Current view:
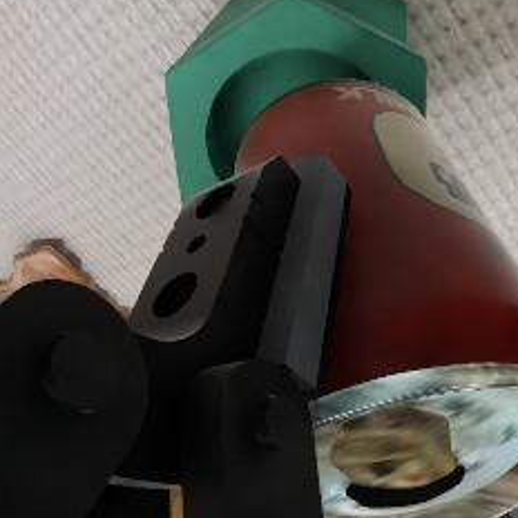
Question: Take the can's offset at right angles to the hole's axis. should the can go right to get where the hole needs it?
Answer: no
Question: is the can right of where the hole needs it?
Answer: yes
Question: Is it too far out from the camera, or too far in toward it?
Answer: Too far out from the camera, 3.2 mm.
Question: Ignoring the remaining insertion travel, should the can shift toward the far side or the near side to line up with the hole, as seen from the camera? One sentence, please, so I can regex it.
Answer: It should shift toward the near side.
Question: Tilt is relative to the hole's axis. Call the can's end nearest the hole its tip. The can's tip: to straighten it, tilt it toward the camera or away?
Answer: Away, by 6°.
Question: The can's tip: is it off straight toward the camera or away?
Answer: Toward, by 6°.
